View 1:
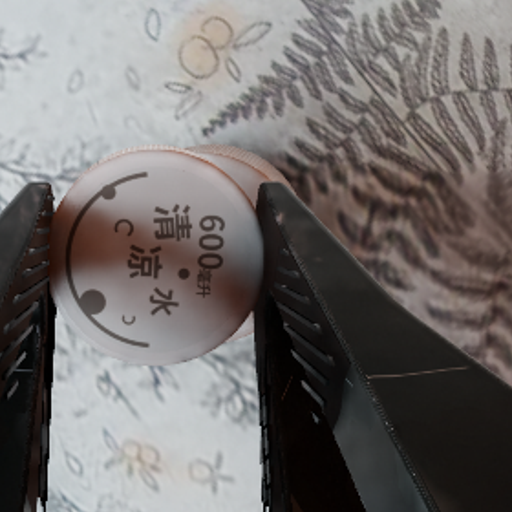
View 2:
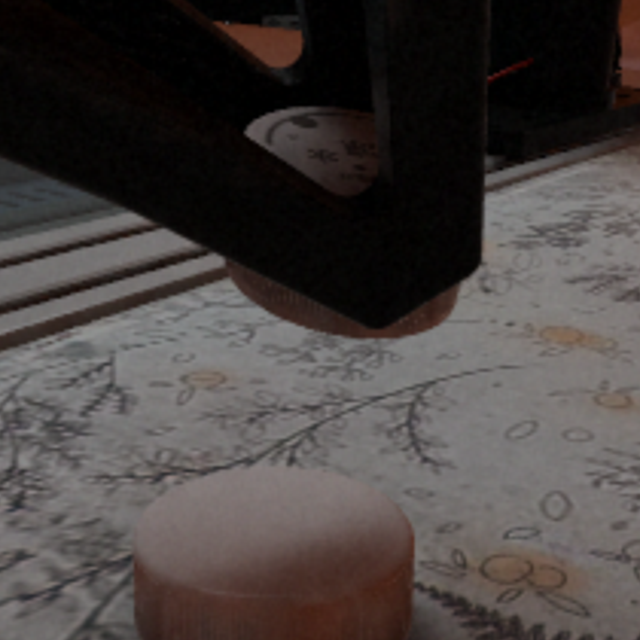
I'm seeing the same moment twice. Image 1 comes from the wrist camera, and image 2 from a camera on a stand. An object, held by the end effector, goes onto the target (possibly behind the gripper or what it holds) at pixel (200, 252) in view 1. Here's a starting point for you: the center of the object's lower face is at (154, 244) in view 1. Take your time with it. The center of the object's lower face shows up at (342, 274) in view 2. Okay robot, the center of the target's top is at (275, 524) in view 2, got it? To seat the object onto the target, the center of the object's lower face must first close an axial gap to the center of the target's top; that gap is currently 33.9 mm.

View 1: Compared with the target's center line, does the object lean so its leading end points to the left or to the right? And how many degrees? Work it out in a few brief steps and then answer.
Leading end at (154, 244)
10 mm back along its center line: (155, 254)
If it were straight, that would be at (136, 260)
The difference has a component of 18.3 px to the right
At about 7.4 px/mm, that's 18.3 / 7.4 = 2.5 mm
Its tail end leans asin(2.5 / 10) = 14° that way, so its leading end points to the left
So: 14 degrees left
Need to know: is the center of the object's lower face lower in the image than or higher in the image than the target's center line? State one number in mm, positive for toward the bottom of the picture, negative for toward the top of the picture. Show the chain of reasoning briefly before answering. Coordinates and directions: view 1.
Leading end at (154, 244), target at (200, 252)
Gap along the axis ≈ 33.9 mm
Pushed straight on, it lands at (195, 207)
Its miss has a component of 45.1 px toward the top of the picture
Scale that way ≈ 5.15 px/mm
Offset = 45.1 / 5.15 = 8.8 mm
So: -8.8
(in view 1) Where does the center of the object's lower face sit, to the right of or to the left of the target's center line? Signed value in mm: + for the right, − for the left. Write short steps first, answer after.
Leading end at (154, 244), target at (200, 252)
Gap along the axis ≈ 33.9 mm
Pushed straight on, it lands at (195, 207)
Its miss has a component of 5.4 px to the left
Scale that way ≈ 5.21 px/mm
Offset = 5.4 / 5.21 = 1.0 mm
So: -1.0
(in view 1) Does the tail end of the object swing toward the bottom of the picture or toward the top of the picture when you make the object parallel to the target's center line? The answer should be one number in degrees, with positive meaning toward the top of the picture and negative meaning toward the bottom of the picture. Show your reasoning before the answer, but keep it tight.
Leading end at (154, 244)
10 mm back along its center line: (155, 254)
If it were straight, that would be at (136, 260)
The difference has a component of 5.6 px toward the top of the picture
At about 7.33 px/mm, that's 5.6 / 7.33 = 0.8 mm
Its tail end leans asin(0.8 / 10) = 5° that way, so its leading end points toward the bottom of the picture
So: -5
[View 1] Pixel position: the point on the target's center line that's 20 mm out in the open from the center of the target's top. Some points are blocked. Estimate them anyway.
(179, 279)
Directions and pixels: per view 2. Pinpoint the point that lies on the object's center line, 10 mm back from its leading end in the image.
(356, 198)
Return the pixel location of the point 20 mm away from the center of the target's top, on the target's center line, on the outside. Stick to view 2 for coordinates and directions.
(274, 387)
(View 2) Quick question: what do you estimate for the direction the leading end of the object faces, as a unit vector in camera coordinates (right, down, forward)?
[-0.20, 0.72, 0.66]
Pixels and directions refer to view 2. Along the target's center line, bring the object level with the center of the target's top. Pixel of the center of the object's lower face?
(334, 514)
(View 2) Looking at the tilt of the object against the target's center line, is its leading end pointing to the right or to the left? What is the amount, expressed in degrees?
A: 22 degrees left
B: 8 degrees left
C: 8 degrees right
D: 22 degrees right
B
